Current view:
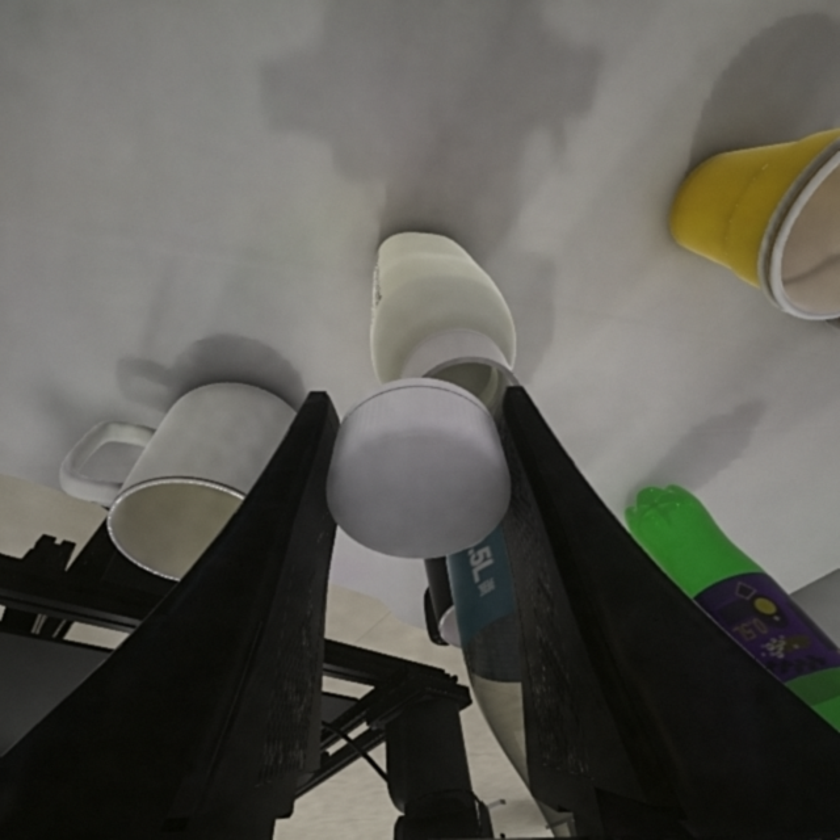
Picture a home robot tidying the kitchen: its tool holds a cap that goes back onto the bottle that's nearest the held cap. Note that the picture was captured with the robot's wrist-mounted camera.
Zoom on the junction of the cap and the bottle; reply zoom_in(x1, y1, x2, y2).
zoom_in(210, 220, 650, 660)
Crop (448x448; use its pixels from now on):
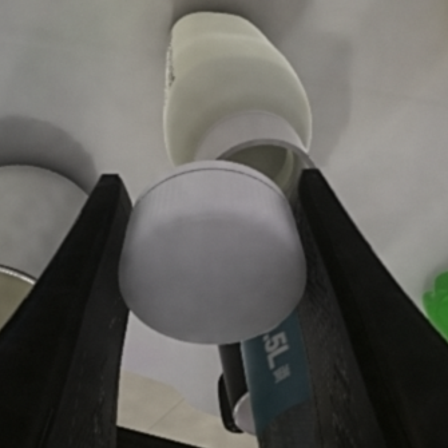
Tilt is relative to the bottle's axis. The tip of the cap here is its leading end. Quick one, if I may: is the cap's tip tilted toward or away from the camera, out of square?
Away
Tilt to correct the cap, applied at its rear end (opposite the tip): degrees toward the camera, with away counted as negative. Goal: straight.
-2°
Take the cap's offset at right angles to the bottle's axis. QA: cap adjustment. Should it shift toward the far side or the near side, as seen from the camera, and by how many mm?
Far side, 3.6 mm
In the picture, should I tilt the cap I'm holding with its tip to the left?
Yes
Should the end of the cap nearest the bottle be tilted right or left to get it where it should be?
left
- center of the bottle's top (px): [259, 194]
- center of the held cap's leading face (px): [211, 233]
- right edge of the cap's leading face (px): [292, 217]
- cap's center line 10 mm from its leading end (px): [212, 261]
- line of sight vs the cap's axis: 37 deg
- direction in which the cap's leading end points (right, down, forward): [-0.02, -0.54, 0.84]
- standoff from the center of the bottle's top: 16.5 mm
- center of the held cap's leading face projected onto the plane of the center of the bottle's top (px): [206, 196]
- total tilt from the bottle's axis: 4 deg
